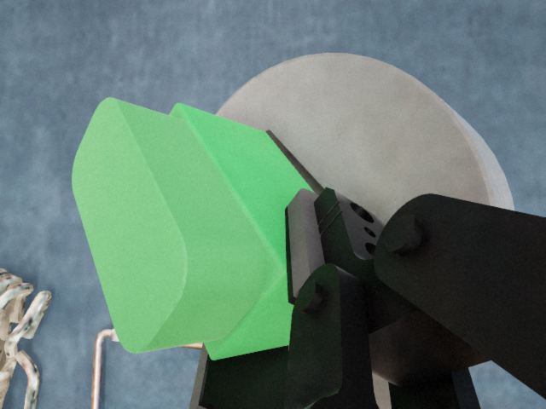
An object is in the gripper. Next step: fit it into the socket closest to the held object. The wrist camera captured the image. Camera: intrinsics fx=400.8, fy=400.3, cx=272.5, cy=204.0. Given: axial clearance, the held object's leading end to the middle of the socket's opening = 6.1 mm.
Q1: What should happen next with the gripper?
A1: Tilt the object's back end 7° toward the bottom of the picture and 6° to the near side, pivoting on its leading end. Move the object 2.3 mm toward the bottom of the picture. Then slide it straight in.
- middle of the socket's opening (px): [295, 233]
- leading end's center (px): [285, 227]
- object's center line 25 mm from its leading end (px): [225, 220]
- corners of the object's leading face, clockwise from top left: [266, 131], [381, 270], [309, 342], [221, 197]
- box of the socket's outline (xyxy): [215, 128, 407, 351]
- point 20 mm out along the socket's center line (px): [258, 236]
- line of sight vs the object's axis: 41°
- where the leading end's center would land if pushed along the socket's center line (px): [296, 226]
